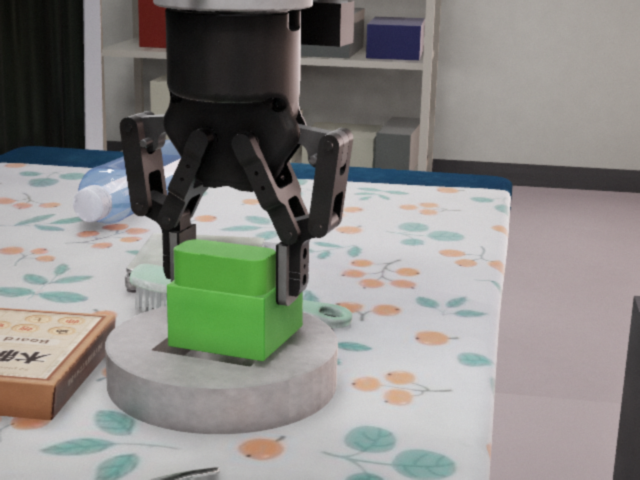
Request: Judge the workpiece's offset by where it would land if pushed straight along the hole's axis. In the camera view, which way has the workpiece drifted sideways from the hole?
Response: To the right

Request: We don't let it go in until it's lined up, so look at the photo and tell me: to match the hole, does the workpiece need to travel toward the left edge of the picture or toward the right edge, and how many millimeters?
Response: Toward the left edge, 8.8 mm

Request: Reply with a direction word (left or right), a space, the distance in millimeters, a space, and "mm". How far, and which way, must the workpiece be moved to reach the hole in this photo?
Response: left 8.8 mm

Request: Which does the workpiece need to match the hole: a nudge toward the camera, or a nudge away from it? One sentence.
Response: It needs a nudge away from the camera.

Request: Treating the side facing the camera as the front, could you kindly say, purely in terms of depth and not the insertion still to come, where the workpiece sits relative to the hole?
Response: In front of it

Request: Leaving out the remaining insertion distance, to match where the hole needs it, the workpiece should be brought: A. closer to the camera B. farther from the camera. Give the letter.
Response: B
